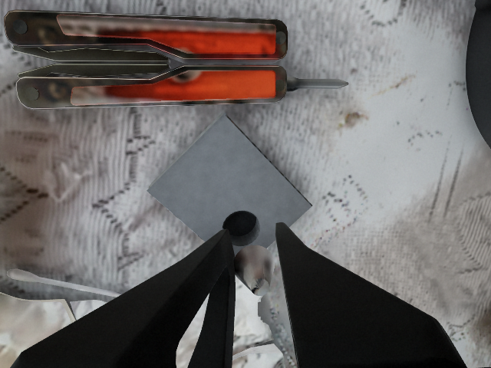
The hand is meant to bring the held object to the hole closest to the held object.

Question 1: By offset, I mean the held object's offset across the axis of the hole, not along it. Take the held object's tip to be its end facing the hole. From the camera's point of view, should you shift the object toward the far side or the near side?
The near side

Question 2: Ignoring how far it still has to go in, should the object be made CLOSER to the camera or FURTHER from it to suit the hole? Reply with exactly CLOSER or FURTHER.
CLOSER

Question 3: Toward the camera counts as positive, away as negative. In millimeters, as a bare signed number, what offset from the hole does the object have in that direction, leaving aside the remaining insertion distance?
-3.5

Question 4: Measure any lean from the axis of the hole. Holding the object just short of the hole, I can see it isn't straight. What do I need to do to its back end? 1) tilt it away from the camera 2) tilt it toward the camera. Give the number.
1

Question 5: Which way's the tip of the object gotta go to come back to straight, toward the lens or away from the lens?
Toward

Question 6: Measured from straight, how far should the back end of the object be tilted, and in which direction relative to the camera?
6.3°, away from the camera
